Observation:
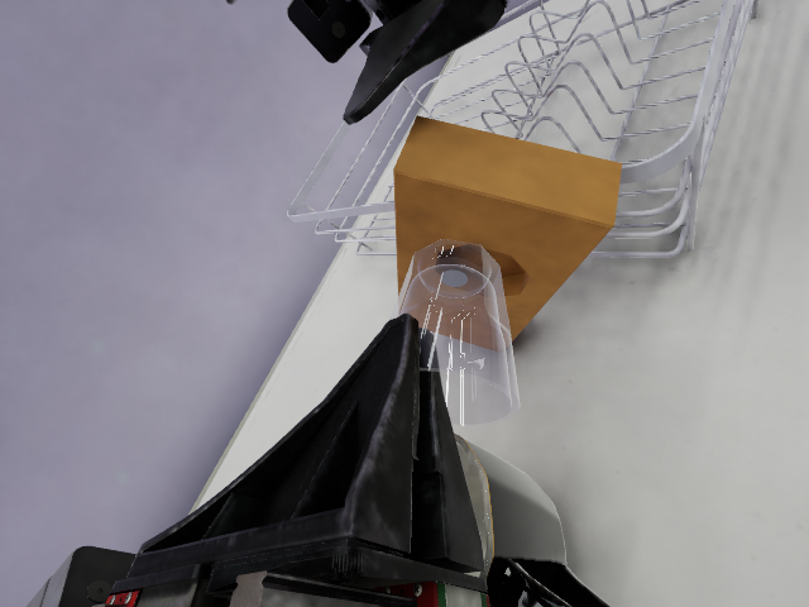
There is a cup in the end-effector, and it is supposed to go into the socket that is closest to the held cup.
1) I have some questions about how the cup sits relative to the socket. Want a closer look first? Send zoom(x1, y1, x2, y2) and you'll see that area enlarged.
zoom(320, 160, 620, 460)
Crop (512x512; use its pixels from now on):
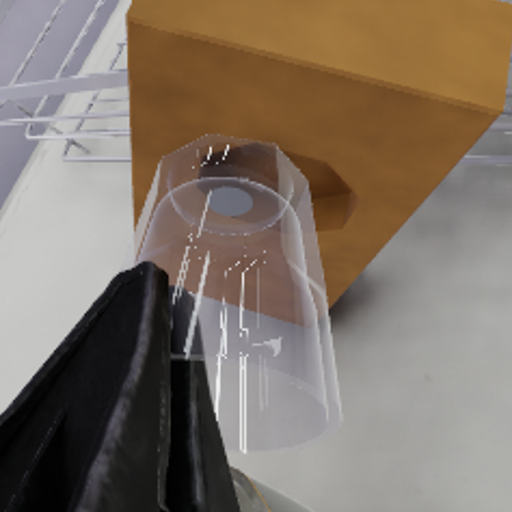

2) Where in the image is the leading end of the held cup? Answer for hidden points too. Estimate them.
[229, 187]

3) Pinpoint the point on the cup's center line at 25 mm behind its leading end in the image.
[222, 253]

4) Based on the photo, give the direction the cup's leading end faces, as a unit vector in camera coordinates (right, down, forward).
[0.15, -0.81, 0.56]

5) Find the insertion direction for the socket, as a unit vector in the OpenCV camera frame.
[0.31, -0.87, 0.38]

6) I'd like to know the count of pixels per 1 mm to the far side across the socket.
1.6

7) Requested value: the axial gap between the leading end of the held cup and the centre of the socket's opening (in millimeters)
5.5

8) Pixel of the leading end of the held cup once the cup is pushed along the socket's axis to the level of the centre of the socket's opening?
[233, 172]

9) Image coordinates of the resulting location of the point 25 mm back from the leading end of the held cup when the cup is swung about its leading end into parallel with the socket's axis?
[207, 258]

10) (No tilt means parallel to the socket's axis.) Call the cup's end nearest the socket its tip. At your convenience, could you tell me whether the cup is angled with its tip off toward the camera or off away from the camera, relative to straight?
Away

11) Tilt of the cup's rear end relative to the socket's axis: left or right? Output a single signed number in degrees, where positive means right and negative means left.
9

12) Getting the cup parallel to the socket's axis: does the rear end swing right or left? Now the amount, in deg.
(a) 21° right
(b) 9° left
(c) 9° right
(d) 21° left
b

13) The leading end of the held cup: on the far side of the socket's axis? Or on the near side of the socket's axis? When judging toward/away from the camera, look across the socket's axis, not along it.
Near side

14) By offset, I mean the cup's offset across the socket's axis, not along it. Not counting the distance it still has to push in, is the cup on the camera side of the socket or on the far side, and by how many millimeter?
On the camera side, 6.1 mm.
